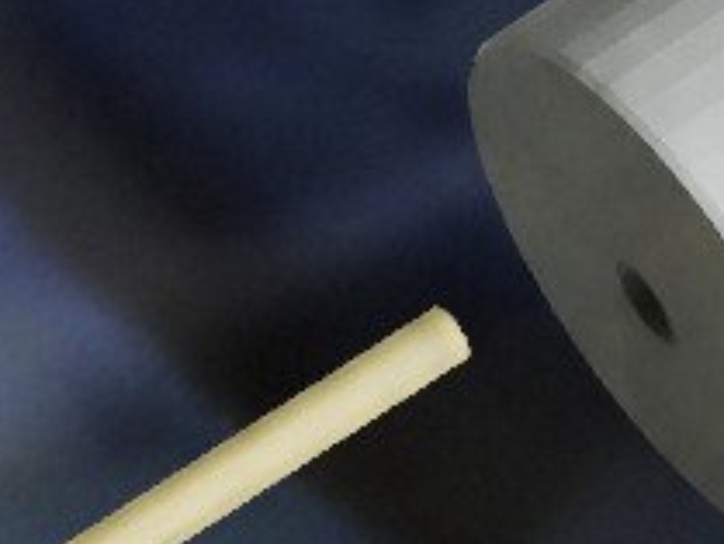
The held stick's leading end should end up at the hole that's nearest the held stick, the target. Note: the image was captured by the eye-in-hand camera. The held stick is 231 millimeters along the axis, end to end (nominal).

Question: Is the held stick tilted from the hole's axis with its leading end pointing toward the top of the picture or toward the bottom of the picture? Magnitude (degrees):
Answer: 0 degrees
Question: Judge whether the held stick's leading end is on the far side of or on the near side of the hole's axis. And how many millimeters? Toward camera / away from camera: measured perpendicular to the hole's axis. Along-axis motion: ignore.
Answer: 3.2 mm to the near side
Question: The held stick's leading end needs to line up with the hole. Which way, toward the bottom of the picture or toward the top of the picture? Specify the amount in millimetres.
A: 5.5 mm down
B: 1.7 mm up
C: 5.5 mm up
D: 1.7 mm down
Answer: A
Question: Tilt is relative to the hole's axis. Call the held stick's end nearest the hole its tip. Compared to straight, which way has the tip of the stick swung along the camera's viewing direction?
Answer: Away from the camera
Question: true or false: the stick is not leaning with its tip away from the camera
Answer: false
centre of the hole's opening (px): (646, 304)
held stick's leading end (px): (451, 332)
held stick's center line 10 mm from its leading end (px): (325, 416)
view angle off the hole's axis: 73 degrees
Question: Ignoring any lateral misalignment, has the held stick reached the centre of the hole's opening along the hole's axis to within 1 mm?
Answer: no
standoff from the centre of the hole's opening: 12.6 mm
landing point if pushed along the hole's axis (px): (611, 225)
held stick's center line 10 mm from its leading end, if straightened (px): (323, 418)
